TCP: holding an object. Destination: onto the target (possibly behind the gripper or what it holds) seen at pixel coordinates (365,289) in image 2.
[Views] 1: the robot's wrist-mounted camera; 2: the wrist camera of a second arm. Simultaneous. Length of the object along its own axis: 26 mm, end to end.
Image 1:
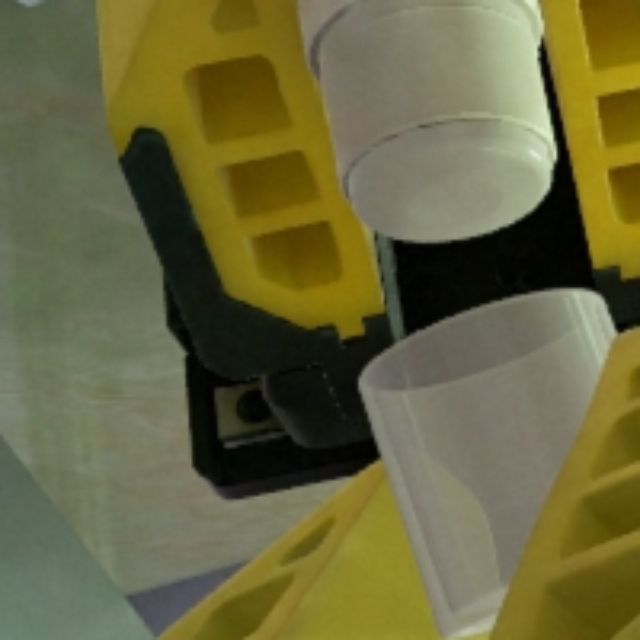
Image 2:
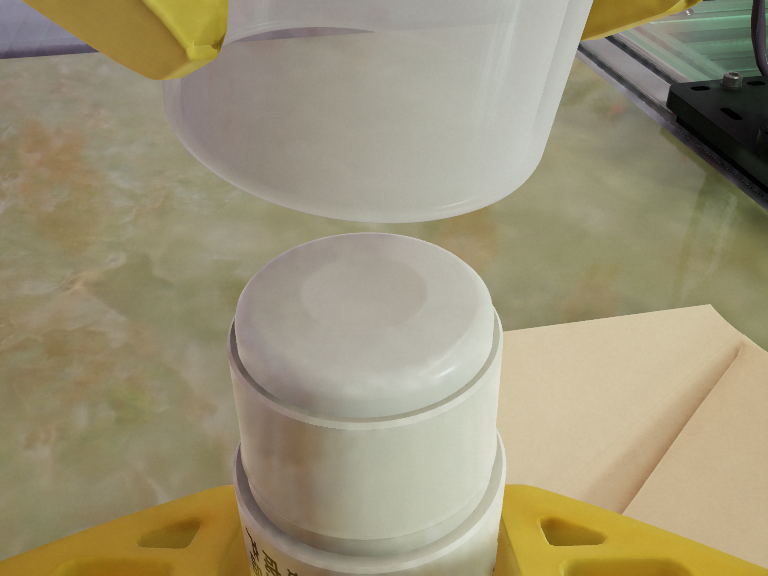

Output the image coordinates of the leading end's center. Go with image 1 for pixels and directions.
(481, 342)
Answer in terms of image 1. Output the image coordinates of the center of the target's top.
(456, 204)
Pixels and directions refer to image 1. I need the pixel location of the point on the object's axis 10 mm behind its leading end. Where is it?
(515, 436)
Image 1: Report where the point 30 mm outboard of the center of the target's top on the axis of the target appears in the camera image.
(513, 482)
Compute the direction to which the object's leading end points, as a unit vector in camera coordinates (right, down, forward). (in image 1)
[-0.34, -0.92, 0.20]
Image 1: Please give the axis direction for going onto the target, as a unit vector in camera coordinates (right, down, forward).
[-0.21, -0.92, 0.32]
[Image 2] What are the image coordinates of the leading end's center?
(358, 108)
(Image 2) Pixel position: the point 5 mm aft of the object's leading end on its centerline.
(367, 39)
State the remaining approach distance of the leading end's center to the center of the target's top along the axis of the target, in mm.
15.2 mm
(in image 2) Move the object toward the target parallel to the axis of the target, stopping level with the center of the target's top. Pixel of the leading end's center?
(361, 290)
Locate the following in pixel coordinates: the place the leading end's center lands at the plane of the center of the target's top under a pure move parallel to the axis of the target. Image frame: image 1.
(453, 205)
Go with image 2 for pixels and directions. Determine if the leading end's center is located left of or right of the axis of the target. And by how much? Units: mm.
0.3 mm left
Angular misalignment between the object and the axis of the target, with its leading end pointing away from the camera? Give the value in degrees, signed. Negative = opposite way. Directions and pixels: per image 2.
8
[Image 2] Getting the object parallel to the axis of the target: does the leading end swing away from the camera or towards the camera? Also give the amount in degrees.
8° towards
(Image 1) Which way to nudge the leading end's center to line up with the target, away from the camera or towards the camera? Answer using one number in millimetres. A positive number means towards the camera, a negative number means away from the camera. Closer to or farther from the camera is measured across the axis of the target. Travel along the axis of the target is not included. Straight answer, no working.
0.2
